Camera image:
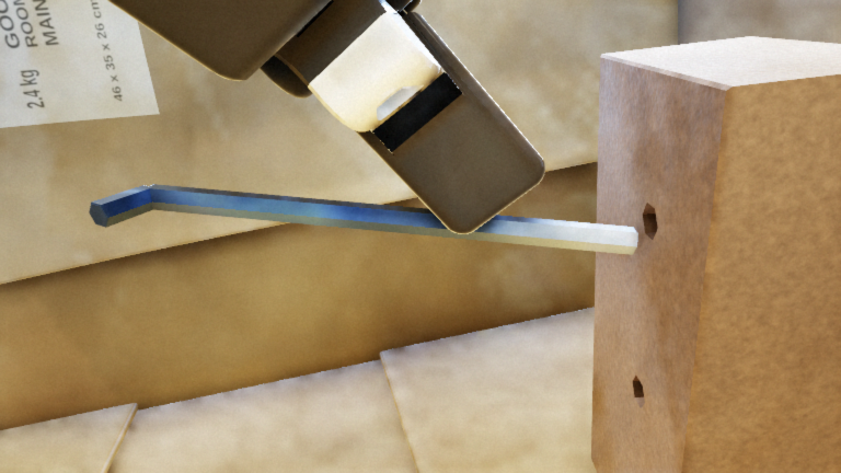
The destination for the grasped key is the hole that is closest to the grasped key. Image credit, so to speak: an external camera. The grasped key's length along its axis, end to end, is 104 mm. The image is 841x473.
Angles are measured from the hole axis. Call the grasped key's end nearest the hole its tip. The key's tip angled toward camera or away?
toward

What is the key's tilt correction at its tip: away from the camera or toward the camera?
The tip needs 2° away from the camera.

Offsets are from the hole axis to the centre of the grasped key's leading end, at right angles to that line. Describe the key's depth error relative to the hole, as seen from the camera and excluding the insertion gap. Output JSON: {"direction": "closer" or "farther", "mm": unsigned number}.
{"direction": "farther", "mm": 2.8}

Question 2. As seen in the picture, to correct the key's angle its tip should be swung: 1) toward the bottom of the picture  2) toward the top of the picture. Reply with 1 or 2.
2

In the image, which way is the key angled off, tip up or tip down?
Tip down

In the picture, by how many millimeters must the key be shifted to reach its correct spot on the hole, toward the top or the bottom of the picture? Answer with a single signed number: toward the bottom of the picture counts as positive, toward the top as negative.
-3.4 mm

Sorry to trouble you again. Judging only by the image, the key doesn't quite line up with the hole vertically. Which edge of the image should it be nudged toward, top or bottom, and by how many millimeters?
Top, 3.4 mm

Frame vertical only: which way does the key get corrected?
Toward the top
